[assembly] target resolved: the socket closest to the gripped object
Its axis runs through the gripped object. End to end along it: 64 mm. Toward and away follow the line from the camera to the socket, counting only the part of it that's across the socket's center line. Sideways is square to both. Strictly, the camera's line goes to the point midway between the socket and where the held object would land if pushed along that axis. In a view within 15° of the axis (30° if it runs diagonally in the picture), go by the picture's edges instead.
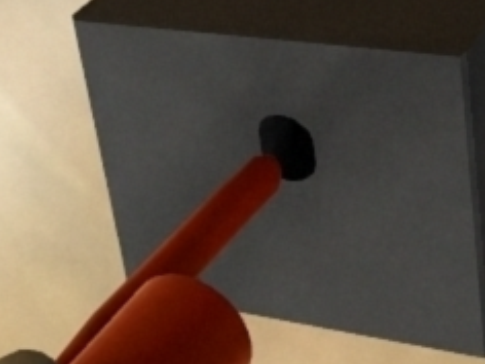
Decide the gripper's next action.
It's lined up and straight, so slide it straight in.
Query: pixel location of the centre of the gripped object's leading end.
(271, 167)
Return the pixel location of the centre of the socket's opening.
(287, 148)
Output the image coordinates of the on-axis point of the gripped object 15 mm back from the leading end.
(182, 262)
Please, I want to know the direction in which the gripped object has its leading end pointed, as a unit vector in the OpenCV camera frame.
[0.50, -0.49, 0.71]
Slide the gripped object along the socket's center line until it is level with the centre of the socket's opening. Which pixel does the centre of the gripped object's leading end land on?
(287, 149)
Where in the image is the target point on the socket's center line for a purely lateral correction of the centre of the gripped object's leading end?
(271, 166)
